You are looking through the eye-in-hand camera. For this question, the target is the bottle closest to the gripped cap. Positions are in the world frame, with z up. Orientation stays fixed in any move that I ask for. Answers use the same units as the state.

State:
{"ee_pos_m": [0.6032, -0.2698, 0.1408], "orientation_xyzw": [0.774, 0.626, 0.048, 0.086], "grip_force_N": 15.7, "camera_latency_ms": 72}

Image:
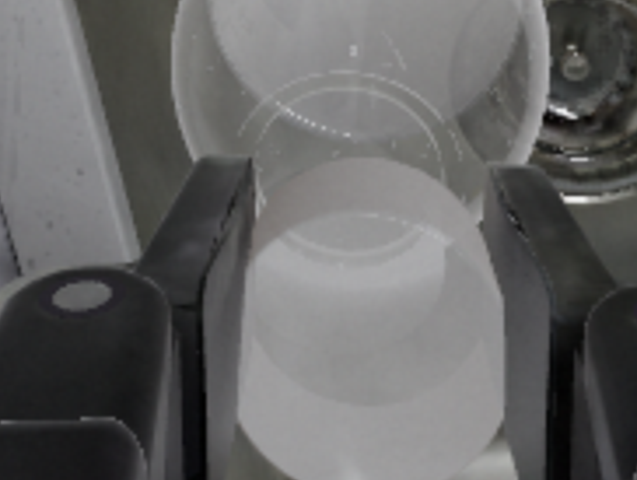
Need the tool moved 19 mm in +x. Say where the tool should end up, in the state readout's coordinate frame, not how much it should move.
[0.6222, -0.2698, 0.1408]

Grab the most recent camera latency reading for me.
72 ms
